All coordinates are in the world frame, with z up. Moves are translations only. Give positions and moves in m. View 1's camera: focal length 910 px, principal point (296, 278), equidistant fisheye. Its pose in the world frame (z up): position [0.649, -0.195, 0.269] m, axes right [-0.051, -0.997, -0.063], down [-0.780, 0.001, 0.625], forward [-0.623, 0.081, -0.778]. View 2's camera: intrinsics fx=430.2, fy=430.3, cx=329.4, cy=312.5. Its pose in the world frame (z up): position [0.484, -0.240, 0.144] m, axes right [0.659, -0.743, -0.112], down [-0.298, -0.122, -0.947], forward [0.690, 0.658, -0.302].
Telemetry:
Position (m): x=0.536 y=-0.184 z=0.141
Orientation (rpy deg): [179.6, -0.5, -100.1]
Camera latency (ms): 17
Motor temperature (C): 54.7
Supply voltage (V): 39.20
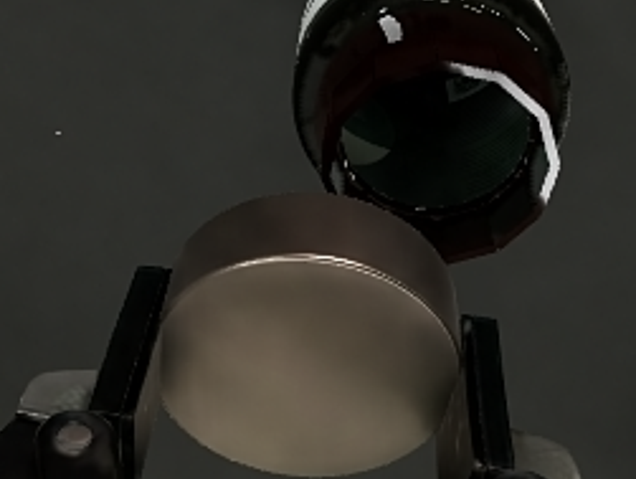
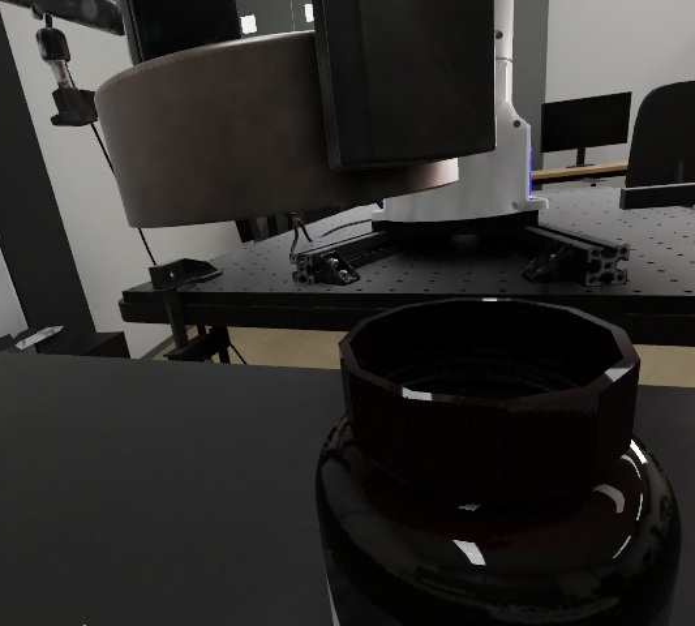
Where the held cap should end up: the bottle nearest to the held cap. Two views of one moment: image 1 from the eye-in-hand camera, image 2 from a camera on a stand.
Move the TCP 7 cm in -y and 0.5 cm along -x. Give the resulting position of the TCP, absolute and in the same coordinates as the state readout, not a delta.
x=0.531 y=-0.254 z=0.141

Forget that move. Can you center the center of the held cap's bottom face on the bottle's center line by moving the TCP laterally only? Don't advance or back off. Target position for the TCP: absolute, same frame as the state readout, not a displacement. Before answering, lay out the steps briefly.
Now at x=0.536 y=-0.184 z=0.141
Move by x=0.014 y=-0.025 z=0.000
x: 0.536 + 0.014 = 0.550
y: -0.184 - 0.025 = -0.209
z: 0.141 + 0.000 = 0.141
Answer: x=0.550 y=-0.209 z=0.141
